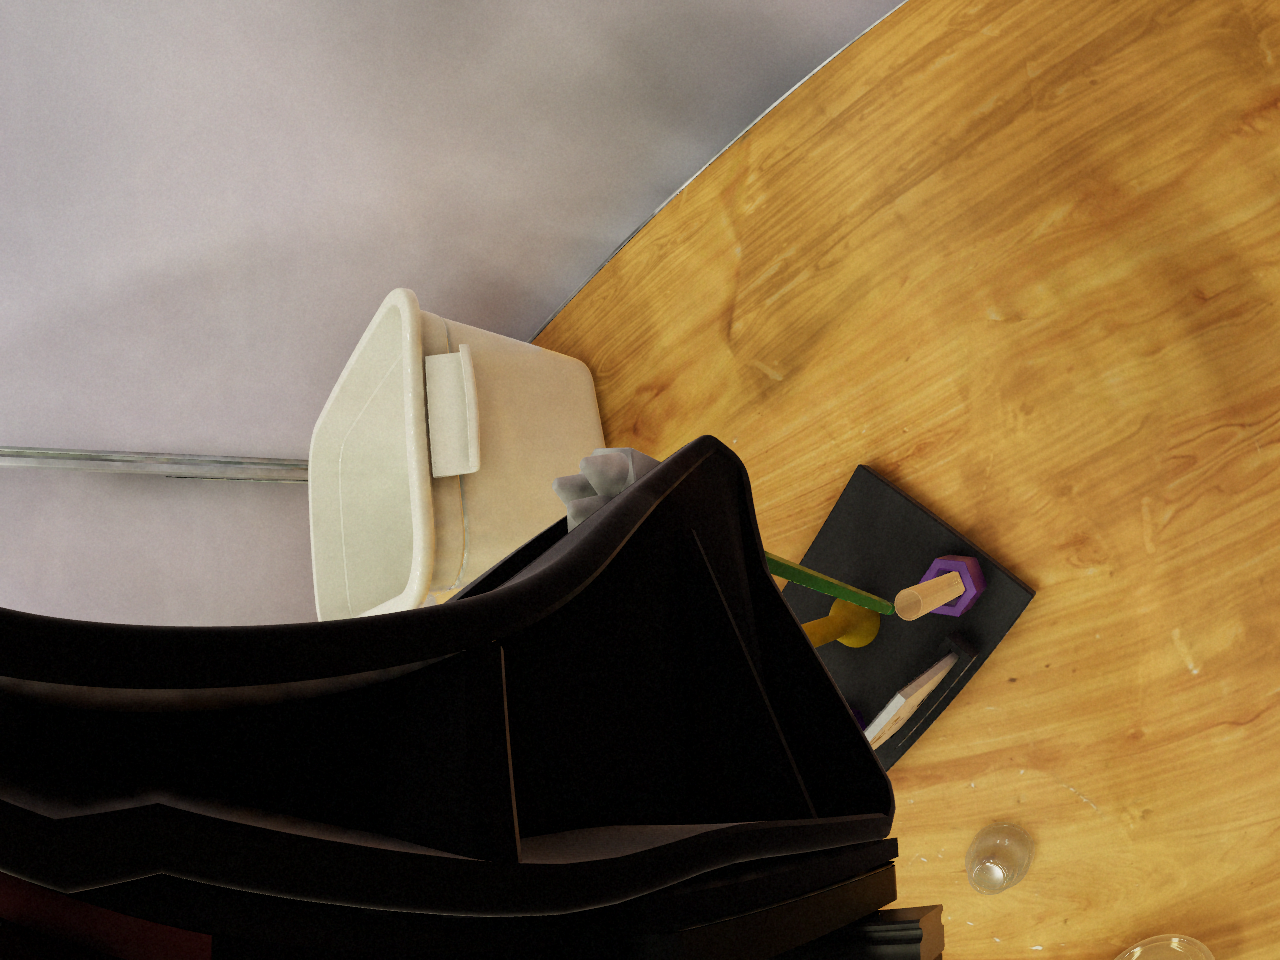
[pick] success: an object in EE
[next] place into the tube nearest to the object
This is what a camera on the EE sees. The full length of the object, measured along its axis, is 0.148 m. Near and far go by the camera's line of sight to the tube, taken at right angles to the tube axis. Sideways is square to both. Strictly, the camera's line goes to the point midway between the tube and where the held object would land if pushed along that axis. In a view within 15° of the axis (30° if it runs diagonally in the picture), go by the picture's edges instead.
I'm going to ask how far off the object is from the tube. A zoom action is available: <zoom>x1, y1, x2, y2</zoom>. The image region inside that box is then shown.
<zoom>850, 560, 950, 660</zoom>
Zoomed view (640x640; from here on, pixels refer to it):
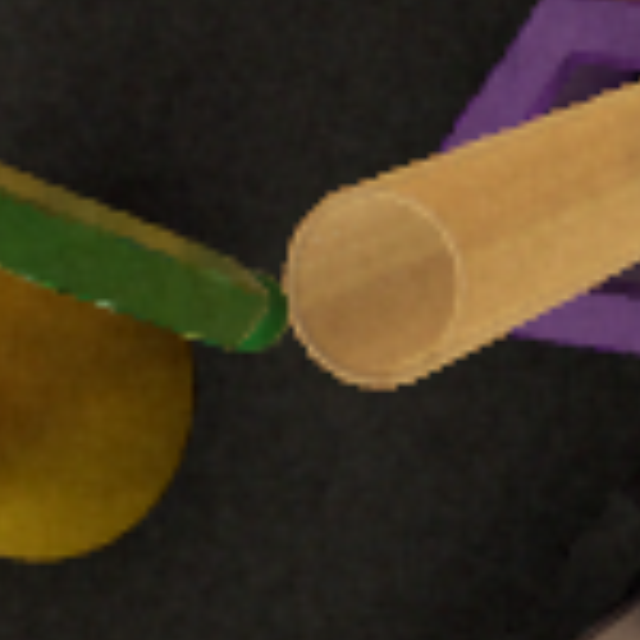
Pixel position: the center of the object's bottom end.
x=265, y=316
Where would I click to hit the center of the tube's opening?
x=376, y=285
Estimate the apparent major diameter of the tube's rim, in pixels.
172 px
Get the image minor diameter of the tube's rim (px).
157 px
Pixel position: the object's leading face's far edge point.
x=232, y=329
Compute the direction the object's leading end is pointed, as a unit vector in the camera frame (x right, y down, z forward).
[0.71, 0.32, 0.63]
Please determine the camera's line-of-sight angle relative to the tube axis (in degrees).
22°
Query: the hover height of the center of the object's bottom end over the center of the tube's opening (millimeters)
14.5 mm
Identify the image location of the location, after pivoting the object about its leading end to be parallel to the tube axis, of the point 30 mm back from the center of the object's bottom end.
x=47, y=404
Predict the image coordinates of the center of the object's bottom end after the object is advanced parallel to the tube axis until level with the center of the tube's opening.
x=352, y=280
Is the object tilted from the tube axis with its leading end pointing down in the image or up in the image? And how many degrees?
Down, 15°
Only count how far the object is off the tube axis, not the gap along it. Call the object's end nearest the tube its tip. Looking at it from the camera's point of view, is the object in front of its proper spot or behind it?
behind
